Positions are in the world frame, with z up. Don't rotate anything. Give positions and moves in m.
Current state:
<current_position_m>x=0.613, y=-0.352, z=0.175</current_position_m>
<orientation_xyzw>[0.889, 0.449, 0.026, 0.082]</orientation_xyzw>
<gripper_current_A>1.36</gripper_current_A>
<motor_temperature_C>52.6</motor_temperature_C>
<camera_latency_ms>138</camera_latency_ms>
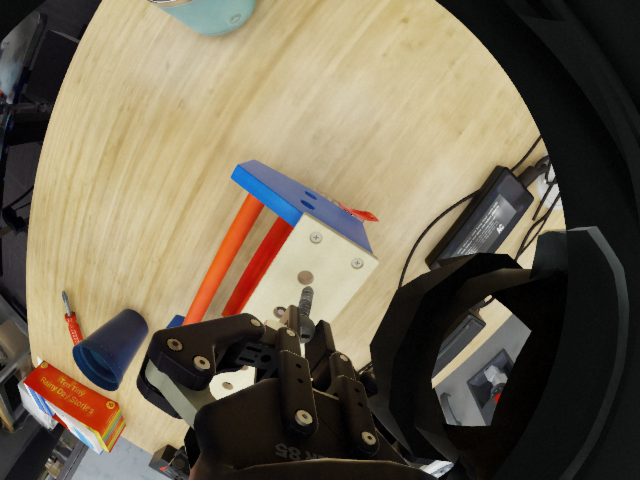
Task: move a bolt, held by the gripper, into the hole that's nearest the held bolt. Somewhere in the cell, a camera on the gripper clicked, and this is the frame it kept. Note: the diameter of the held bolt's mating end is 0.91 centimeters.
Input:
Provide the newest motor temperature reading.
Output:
52.6 C

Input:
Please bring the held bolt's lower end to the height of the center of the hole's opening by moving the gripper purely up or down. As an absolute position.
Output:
x=0.613, y=-0.352, z=0.165
